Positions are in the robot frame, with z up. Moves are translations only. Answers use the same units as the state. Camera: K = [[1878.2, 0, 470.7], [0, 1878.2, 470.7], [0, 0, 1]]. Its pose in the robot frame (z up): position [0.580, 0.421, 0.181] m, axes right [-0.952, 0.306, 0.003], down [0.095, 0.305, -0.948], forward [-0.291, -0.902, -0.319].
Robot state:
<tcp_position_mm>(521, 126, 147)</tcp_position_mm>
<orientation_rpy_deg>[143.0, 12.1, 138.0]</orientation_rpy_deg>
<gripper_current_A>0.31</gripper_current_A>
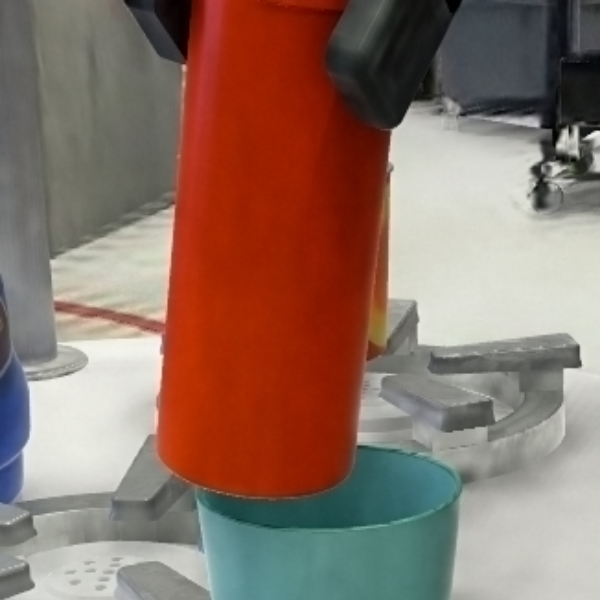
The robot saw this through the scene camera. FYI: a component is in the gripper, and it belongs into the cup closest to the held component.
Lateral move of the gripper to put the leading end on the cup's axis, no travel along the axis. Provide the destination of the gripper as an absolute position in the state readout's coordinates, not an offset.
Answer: (506, 121, 147)
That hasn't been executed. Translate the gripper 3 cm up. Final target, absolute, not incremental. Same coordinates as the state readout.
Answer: (521, 126, 177)
